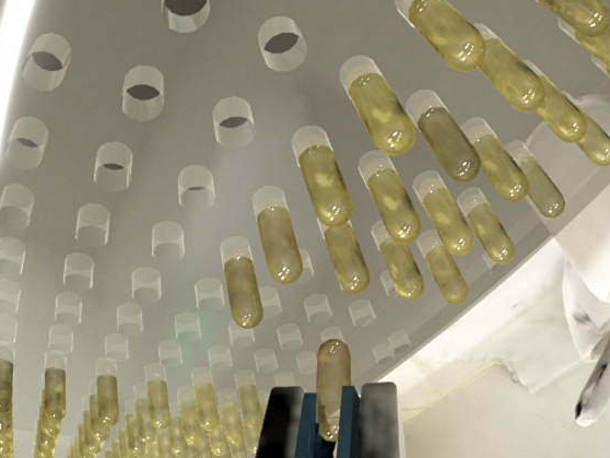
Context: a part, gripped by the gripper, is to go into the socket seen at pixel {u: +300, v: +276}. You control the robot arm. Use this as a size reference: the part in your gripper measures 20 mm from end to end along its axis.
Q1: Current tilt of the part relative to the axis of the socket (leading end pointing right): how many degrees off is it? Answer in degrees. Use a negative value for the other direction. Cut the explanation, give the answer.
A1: +16

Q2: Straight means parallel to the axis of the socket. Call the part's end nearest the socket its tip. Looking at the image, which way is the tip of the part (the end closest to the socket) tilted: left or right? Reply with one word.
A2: right

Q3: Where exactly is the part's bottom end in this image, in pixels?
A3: (333, 340)

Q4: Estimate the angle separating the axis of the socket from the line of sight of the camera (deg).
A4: 57°

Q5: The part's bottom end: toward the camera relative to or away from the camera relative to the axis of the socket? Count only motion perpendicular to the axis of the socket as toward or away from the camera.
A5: Toward

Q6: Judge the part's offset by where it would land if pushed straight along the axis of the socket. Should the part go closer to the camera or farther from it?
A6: Farther

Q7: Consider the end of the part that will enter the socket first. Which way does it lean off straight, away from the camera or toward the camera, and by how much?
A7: Away from the camera, 3°

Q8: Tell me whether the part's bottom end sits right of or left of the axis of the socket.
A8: Right

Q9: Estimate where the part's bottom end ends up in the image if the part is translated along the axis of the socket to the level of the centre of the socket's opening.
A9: (306, 253)

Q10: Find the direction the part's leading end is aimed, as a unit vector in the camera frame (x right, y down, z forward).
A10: [-0.02, -0.71, 0.71]
